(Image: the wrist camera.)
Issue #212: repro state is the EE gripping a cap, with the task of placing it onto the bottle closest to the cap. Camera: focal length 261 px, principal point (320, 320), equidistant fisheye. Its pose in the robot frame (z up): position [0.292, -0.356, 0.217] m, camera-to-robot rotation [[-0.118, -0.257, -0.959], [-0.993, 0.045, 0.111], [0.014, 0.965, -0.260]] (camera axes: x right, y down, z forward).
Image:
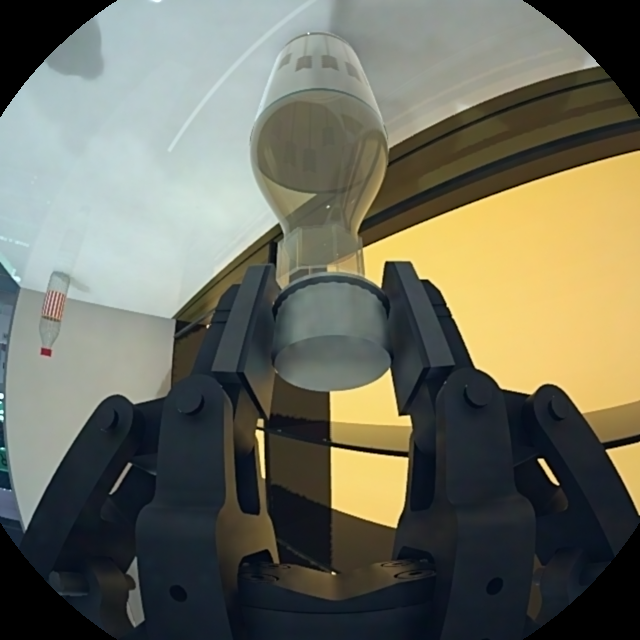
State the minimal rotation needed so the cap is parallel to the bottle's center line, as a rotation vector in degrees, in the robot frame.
[-2, -24, 0]
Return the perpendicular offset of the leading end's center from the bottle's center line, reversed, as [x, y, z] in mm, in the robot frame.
[0.1, 2.5, 0.0]
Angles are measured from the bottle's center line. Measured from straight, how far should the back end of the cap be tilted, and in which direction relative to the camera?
24°, away from the camera
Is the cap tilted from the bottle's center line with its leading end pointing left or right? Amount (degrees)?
0°
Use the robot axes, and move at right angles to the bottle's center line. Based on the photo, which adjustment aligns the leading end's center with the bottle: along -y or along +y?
+y
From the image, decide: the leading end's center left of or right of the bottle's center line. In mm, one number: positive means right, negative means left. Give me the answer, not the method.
2.5
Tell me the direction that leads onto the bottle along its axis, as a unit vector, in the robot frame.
[0.00, 0.00, -1.00]
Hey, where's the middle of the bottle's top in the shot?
(321, 284)
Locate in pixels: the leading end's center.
(331, 317)
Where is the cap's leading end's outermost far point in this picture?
(331, 349)
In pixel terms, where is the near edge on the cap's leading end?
(331, 271)
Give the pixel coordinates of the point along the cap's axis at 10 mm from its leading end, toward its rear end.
(332, 347)
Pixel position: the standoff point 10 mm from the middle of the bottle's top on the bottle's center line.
(322, 317)
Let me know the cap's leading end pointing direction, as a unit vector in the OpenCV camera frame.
[0.00, -0.78, 0.63]
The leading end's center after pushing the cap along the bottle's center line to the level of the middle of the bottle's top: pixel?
(330, 284)
